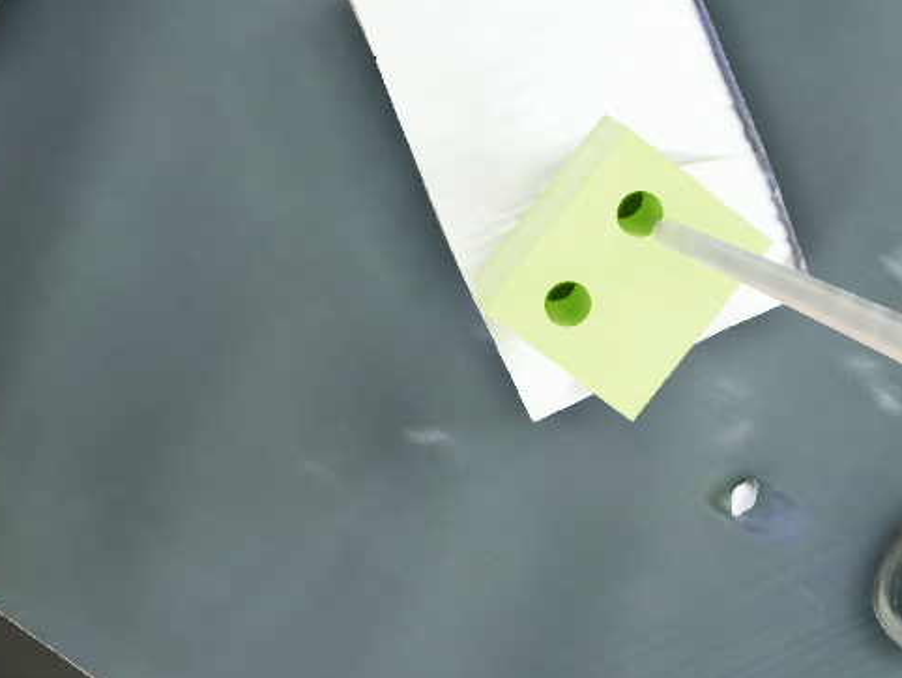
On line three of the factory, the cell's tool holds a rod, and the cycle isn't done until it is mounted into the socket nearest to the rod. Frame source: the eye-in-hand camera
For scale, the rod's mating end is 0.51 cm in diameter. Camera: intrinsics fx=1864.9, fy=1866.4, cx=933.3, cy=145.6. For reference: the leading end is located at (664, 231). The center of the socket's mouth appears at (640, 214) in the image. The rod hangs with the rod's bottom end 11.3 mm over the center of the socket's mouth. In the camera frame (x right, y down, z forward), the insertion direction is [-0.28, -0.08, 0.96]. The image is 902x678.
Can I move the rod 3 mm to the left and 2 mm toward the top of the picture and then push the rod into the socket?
Not yet. Tilt the rod's rear end 3° to the left and 2° toward the bottom of the picture, pivoting on its leading end. Then make that move, and push it straight in.
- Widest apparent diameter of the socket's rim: 48 px
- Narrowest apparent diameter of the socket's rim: 46 px
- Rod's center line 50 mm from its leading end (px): (720, 257)
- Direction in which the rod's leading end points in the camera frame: [-0.32, -0.04, 0.95]
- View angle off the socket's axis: 10°
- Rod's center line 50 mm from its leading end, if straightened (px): (706, 269)
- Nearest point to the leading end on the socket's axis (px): (647, 220)
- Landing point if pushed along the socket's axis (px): (657, 224)
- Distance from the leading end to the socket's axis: 4 mm
